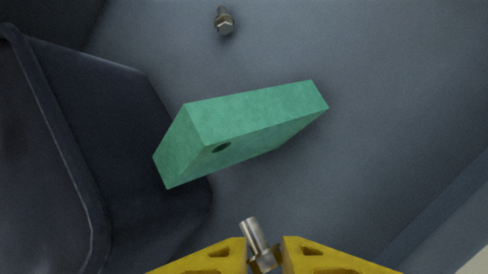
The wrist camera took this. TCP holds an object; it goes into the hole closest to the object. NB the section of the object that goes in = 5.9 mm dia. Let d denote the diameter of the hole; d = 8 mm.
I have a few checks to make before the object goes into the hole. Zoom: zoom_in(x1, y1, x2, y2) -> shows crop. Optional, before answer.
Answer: zoom_in(130, 74, 330, 274)
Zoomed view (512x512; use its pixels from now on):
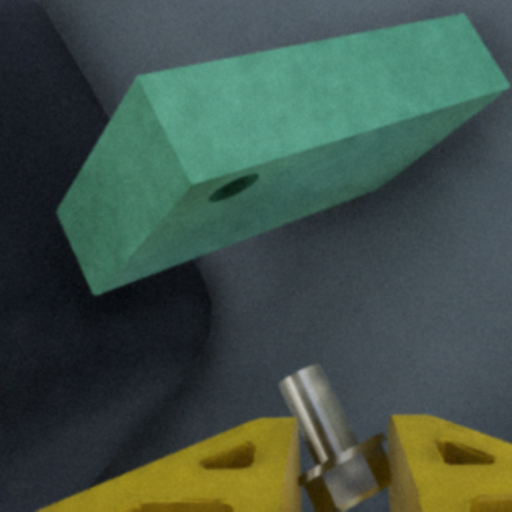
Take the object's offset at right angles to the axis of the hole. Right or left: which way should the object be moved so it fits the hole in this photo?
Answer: right
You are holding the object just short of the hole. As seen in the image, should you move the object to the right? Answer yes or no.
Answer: Yes
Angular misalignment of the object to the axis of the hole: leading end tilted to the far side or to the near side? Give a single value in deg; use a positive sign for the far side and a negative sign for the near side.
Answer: 7.7
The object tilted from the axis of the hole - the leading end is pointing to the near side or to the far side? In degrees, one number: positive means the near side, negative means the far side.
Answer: -7.7
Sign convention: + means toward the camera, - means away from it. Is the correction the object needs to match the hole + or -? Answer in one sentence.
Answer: The correction is -.
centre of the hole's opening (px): [233, 188]
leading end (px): [299, 374]
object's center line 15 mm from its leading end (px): [353, 487]
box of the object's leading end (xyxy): [278, 363, 319, 385]
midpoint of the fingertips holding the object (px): [343, 451]
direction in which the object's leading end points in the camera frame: [-0.44, -0.82, 0.36]
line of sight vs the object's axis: 82.7 degrees
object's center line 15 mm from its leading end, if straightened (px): [354, 484]
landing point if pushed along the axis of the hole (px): [208, 195]
